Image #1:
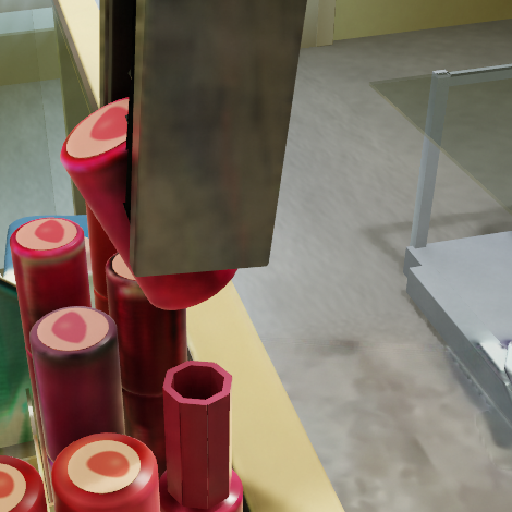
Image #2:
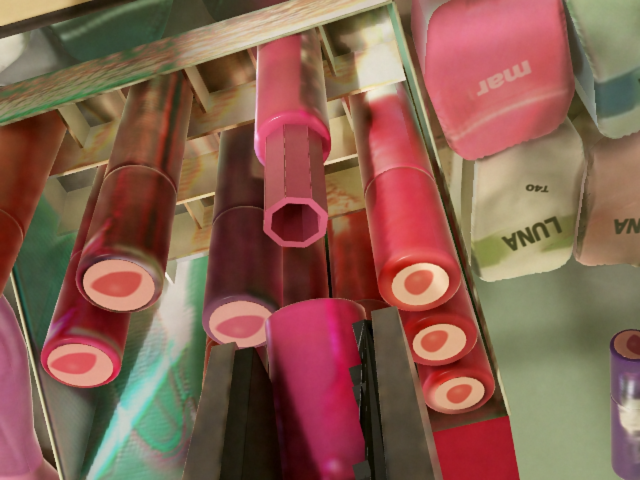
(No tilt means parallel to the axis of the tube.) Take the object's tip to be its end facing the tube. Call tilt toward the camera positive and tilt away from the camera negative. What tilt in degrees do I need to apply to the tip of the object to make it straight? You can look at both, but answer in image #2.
-23°
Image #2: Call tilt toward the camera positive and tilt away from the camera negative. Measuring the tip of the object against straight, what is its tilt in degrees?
+23°
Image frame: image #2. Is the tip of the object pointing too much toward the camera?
Yes
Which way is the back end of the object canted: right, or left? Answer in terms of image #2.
It's canted right.
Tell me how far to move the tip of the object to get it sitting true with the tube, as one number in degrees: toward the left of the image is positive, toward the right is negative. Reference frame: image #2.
-5°
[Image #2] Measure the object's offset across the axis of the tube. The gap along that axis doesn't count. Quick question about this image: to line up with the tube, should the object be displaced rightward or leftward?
It should be displaced leftward.
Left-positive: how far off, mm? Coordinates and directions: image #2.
-2.6 mm
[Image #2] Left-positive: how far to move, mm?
2.6 mm
